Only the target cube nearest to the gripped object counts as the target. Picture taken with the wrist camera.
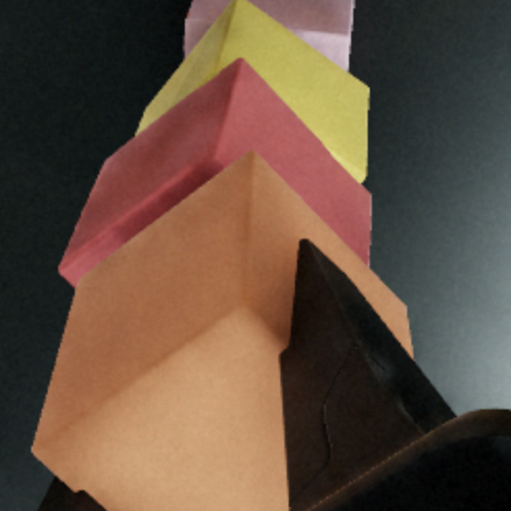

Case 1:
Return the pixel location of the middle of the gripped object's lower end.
[241, 291]
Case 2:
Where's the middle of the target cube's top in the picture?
[208, 293]
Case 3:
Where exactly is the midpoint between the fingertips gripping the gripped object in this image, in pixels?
[225, 334]
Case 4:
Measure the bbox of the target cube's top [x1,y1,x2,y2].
[52, 152, 370, 423]
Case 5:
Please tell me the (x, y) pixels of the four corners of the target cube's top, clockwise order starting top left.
[52, 271], [212, 152], [370, 316], [206, 423]
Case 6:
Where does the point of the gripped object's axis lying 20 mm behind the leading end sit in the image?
[235, 385]
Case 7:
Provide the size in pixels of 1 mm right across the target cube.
6.3
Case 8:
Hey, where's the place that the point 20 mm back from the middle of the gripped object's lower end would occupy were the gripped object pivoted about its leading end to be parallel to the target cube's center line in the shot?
[223, 384]
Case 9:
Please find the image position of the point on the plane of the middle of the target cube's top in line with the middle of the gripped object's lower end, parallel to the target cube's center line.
[248, 255]
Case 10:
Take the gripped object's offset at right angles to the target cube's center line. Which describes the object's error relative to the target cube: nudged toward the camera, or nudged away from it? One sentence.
It's nudged toward the camera.
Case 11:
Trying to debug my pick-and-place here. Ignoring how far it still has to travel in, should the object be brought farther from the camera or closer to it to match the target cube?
Farther
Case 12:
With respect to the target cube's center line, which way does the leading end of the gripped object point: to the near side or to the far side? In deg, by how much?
far side, 1.0°
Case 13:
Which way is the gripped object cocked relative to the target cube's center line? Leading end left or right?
left
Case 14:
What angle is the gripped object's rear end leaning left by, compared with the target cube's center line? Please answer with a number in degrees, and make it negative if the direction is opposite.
-4.4
